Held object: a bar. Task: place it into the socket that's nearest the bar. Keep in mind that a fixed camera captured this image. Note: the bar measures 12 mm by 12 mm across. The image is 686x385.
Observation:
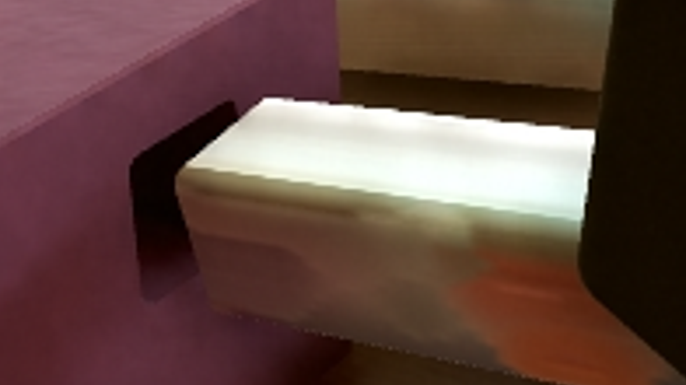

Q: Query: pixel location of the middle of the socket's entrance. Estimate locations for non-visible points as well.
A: [189, 202]
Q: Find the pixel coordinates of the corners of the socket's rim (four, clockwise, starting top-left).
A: [127, 160], [235, 94], [246, 240], [143, 311]
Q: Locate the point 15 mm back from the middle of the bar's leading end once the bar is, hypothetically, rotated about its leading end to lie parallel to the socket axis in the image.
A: [423, 258]
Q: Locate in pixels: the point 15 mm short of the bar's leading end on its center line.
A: [419, 232]
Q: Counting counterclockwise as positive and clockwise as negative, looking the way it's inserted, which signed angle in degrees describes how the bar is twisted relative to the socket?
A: 7°
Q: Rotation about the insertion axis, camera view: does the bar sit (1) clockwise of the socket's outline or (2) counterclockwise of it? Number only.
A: 2
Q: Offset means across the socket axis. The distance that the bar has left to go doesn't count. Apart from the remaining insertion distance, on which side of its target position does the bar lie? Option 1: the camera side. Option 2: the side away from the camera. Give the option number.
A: 1
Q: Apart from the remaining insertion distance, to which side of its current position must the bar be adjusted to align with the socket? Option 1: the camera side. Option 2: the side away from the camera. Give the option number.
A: 2
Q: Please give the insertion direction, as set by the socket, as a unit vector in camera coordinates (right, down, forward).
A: [-0.69, -0.25, 0.68]
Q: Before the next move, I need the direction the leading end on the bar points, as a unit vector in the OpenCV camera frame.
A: [-0.66, -0.13, 0.74]
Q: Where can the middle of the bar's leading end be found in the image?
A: [243, 205]
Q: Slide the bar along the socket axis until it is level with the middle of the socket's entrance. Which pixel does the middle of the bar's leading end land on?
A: [175, 185]
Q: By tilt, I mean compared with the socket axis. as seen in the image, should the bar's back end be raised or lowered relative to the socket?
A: it should be lowered.
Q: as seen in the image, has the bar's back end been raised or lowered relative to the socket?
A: it's been raised.
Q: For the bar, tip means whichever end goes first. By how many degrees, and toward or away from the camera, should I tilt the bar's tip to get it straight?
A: 5 degrees, toward the camera.
